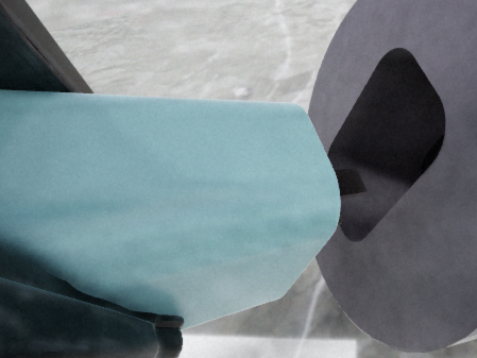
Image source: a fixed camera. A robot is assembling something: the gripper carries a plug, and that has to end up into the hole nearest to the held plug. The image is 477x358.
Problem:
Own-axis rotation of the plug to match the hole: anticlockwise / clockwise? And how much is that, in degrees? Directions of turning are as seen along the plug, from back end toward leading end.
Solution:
Anticlockwise, 1°
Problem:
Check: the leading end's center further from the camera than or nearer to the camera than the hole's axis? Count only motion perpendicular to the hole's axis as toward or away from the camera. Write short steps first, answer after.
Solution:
Leading end at (349, 197), hole at (371, 150)
Gap along the axis ≈ 3.3 mm
Pushed straight in, it lands at (362, 197)
Its miss has a component of 7.2 px further from the camera
Scale that way ≈ 2.38 px/mm
Offset = 7.2 / 2.38 = 3.0 mm
Final answer: Further
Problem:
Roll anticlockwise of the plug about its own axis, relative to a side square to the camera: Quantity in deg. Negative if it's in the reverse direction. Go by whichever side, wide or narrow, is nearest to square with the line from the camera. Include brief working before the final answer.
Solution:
Across its leading end, its midline runs from (344, 186) to (355, 209)
Square to the camera, that would run from (347, 183) to (352, 211)
So it's rolled about 28° anticlockwise
Final answer: 28
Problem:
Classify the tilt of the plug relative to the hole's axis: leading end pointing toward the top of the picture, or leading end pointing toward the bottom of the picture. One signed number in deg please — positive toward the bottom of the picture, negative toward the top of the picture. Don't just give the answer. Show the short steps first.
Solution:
Leading end at (349, 197)
50 mm back along its center line: (70, 240)
If it were straight, that would be at (73, 196)
The difference has a component of 40.9 px toward the bottom of the picture
At about 6.68 px/mm, that's 40.9 / 6.68 = 6.1 mm
Its back end leans asin(6.1 / 50) = 7° that way, so its leading end points toward the top of the picture
Final answer: -7
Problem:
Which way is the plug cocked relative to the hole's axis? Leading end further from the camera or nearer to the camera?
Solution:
Further
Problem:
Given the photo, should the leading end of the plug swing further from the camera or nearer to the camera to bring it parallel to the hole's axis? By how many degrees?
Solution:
Nearer, 5°
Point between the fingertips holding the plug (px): (187, 233)
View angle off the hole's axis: 57°
